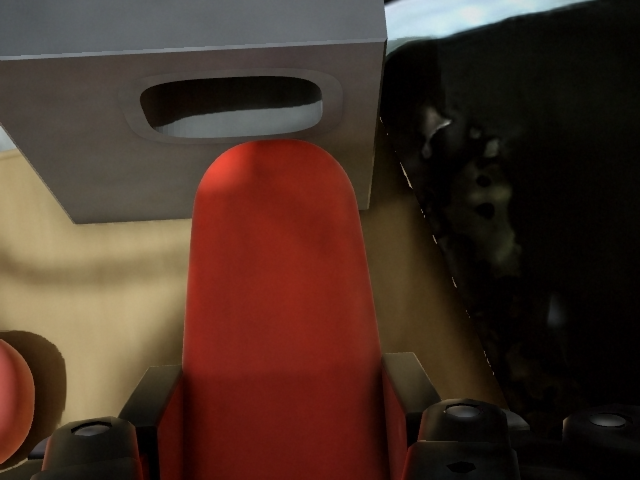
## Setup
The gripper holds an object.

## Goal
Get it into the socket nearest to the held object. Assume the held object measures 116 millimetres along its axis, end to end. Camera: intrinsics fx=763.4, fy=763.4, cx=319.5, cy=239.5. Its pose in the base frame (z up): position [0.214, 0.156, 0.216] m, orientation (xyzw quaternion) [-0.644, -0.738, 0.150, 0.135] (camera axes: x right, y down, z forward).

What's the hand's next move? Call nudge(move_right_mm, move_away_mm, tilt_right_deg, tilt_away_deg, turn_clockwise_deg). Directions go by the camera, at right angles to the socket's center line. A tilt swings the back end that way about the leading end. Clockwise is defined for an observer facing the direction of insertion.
nudge(-8.4, -4.9, -1, -5, 0)
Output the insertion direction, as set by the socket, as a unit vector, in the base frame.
[-0.98, -0.18, 0.00]
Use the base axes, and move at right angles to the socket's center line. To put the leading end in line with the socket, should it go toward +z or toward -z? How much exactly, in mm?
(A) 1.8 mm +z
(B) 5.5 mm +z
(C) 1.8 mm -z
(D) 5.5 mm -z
B
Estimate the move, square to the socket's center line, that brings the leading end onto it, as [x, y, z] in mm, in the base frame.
[1.5, -8.0, 5.5]
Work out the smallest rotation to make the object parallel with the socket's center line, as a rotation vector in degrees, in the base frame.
[1, -5, 0]
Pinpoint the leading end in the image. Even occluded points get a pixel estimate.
x=273, y=148
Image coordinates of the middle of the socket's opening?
x=233, y=108
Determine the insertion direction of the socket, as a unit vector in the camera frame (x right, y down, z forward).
[-0.05, -0.92, 0.39]
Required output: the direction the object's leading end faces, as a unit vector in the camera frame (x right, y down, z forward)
[-0.06, -0.95, 0.31]
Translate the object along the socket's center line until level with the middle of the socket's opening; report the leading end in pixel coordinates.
x=272, y=121
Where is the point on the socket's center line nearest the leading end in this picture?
x=233, y=137
